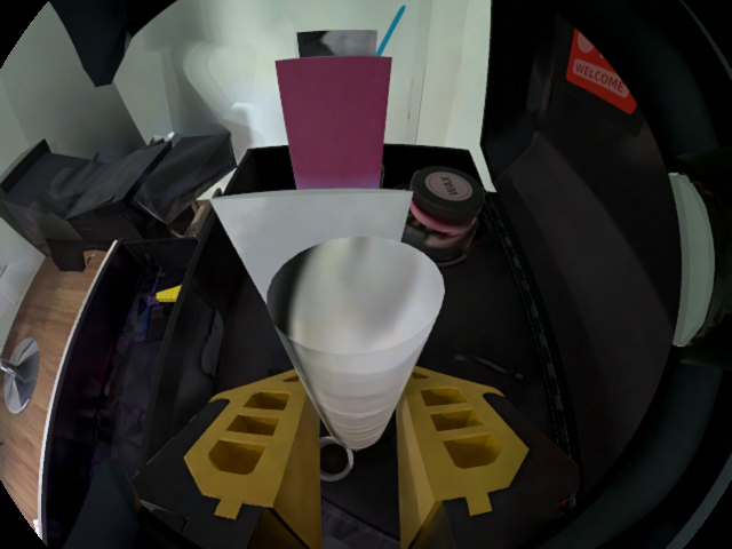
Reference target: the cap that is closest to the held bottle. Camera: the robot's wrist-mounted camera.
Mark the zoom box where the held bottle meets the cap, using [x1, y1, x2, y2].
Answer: [280, 370, 420, 510]
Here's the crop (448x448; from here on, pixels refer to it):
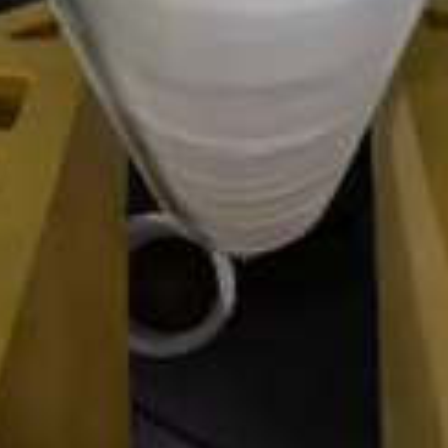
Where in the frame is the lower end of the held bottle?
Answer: x=242, y=208
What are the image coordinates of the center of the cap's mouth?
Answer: x=157, y=284
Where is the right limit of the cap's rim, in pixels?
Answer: x=219, y=286
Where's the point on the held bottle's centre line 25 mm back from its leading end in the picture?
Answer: x=242, y=163
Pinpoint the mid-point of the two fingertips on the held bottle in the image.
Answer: x=245, y=14
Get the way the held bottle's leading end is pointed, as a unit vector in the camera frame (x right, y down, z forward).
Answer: [-0.03, 0.72, 0.70]
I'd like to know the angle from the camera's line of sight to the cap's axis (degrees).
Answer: 6°
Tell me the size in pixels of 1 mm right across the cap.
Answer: 6.5
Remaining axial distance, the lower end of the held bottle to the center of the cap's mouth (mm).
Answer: Unclear from nearly end-on: about 0 to 12 mm. A look from the side would help.
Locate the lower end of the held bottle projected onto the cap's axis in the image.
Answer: x=154, y=284
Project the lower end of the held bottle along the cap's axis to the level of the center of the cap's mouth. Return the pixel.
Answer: x=242, y=210
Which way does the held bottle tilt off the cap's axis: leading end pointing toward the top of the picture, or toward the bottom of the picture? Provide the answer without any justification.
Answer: Down
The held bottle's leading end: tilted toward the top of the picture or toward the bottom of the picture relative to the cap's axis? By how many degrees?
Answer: Down, 9°
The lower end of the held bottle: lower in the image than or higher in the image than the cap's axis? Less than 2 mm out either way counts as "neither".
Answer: Higher
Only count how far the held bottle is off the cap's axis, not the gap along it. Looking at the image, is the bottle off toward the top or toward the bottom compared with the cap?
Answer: It's off toward the top of the image.
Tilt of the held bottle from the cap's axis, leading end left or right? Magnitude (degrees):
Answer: Left, 1°
